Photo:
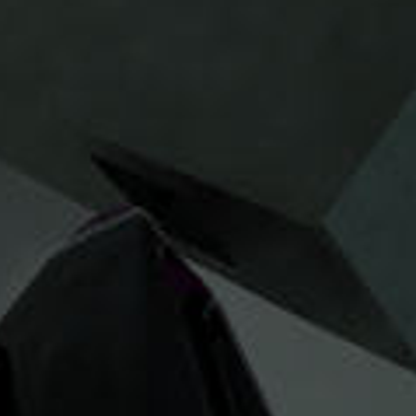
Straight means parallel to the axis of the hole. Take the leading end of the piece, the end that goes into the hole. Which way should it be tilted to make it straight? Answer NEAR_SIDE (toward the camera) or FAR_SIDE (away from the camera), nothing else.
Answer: FAR_SIDE
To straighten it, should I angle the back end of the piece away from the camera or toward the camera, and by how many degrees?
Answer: Toward the camera, 11 degrees
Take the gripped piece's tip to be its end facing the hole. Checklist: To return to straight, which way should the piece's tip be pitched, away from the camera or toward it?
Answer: The tip should be pitched 11° away from the camera.
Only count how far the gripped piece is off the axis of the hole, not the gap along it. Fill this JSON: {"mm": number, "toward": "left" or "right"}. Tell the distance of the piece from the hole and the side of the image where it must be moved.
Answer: {"mm": 3.1, "toward": "left"}
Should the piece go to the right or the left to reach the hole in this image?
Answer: The left
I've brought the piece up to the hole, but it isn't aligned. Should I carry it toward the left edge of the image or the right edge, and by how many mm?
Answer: The left edge, 3.1 mm
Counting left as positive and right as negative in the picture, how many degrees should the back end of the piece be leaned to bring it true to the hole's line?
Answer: -9°
